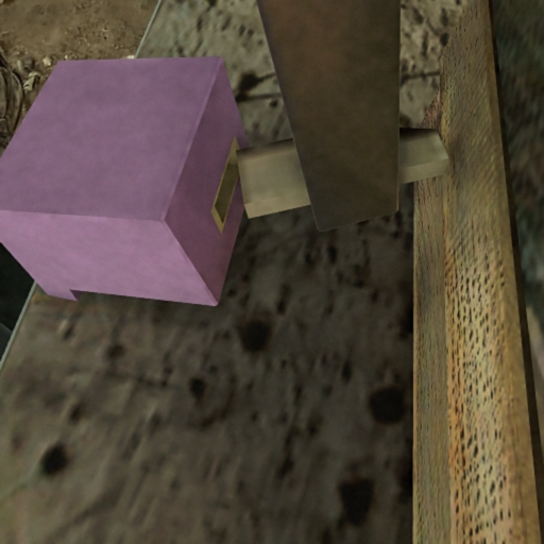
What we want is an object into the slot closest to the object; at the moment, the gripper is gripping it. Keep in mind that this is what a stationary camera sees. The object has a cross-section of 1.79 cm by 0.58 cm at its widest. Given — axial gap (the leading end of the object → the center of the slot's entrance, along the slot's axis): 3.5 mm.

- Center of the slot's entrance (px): (228, 183)
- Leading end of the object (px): (241, 183)
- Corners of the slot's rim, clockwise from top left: (233, 144), (240, 164), (222, 224), (214, 206)
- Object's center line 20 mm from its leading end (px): (319, 166)
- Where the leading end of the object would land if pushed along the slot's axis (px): (228, 183)
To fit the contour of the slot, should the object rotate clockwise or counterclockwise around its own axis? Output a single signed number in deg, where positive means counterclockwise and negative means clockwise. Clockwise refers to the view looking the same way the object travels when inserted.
0
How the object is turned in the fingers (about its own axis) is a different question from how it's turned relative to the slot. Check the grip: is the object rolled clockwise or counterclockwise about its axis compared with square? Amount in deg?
Counterclockwise, 1°
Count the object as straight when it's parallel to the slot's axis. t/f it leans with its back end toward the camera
false
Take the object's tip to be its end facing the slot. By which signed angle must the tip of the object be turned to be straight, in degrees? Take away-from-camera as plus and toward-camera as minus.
+14°
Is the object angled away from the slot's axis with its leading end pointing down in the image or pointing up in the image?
Down
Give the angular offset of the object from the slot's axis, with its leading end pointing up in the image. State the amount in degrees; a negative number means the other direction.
-15
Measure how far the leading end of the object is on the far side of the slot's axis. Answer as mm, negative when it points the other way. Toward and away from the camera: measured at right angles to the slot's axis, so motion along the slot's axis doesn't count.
0.2
